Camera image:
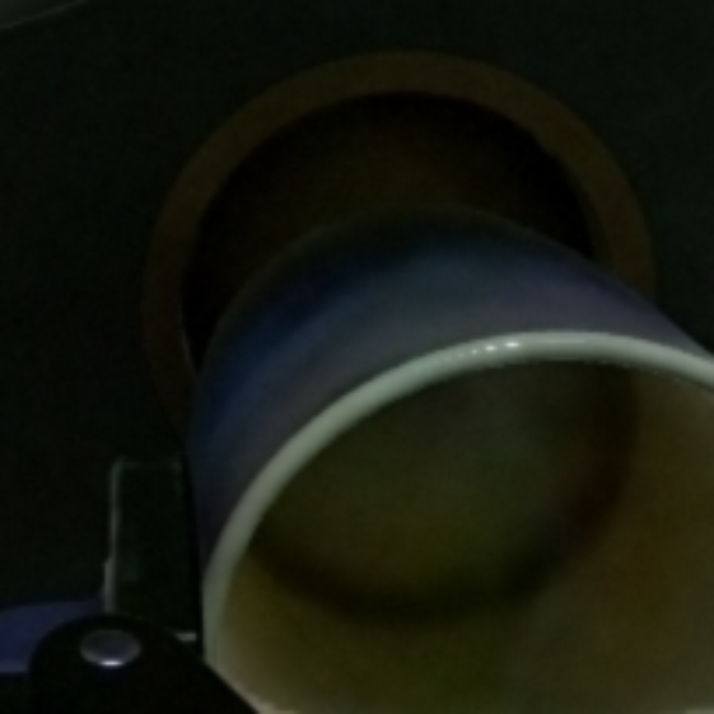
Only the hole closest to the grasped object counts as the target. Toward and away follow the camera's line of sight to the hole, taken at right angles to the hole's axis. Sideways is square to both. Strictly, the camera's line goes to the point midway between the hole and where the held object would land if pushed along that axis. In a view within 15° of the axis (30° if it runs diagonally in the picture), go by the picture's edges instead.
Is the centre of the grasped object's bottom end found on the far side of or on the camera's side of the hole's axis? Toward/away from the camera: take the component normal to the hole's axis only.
Far side
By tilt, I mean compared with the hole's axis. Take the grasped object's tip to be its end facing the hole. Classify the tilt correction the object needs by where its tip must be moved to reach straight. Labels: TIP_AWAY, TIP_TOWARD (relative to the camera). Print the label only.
TIP_AWAY
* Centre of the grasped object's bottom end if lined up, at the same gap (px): [425, 356]
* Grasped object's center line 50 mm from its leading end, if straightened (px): [479, 549]
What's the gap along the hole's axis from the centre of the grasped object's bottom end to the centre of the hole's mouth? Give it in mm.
Can't tell exactly when looking along the axis: roughly 25 to 50 mm. A look from the side would settle it.
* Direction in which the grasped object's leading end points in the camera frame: [0.00, -0.28, 0.96]
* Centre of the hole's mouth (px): [396, 308]
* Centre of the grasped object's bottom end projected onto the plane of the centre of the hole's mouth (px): [381, 353]
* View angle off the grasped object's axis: 22.5°
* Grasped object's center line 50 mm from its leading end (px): [497, 584]
